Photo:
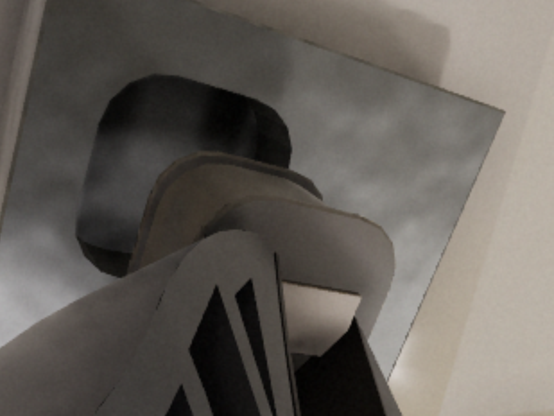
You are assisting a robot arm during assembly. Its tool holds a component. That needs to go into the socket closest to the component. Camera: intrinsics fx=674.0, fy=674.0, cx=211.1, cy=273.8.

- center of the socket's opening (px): [187, 190]
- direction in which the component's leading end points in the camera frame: [-0.32, -0.41, 0.86]
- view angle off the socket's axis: 26 degrees
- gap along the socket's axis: 11.1 mm
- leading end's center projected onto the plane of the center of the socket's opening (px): [199, 224]

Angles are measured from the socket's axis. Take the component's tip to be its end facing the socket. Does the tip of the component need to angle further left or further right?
Further left

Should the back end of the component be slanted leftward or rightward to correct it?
It should be slanted rightward.

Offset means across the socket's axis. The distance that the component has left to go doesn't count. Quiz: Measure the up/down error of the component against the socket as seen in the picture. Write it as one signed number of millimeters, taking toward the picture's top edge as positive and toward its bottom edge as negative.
-5.7 mm

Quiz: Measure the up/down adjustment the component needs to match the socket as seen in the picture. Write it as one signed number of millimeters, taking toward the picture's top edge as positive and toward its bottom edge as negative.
+5.7 mm

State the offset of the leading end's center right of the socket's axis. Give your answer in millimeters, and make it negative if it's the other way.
1.9

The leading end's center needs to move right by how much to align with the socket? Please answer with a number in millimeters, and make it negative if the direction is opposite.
-1.9
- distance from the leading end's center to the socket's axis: 6.0 mm
